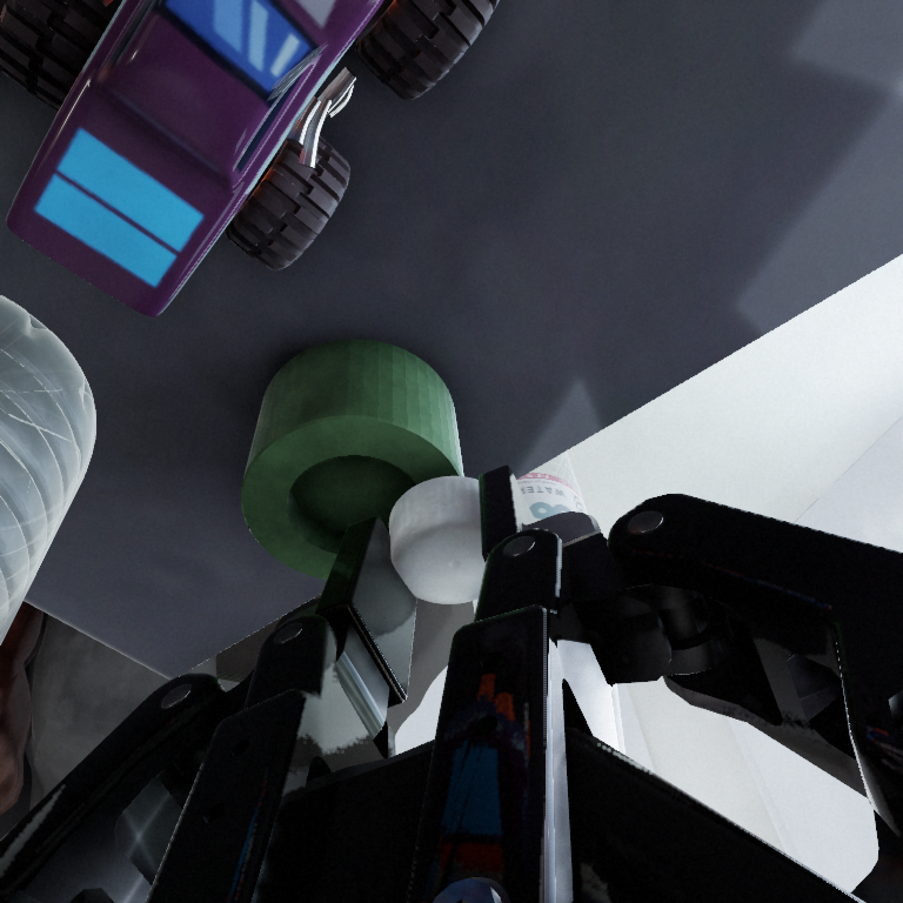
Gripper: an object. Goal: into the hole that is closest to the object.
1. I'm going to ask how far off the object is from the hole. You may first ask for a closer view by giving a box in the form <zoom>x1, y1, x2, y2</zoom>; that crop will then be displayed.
<zoom>200, 230, 680, 710</zoom>
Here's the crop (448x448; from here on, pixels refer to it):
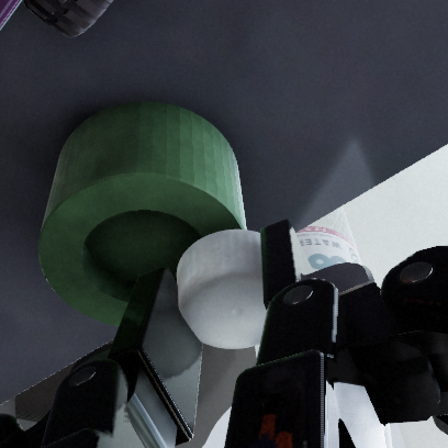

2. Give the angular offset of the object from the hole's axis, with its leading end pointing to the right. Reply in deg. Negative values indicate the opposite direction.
0

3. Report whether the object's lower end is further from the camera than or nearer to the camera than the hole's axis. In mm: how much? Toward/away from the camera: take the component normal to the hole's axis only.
4 mm further

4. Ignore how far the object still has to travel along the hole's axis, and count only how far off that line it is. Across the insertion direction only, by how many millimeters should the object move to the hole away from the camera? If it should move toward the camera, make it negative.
-4 mm
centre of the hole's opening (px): (145, 259)
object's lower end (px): (233, 273)
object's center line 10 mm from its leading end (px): (236, 303)
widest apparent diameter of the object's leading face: 113 px
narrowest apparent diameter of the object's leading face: 83 px
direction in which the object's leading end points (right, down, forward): [-0.08, -0.61, 0.79]
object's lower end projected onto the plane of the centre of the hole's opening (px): (232, 267)
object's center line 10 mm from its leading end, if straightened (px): (236, 303)
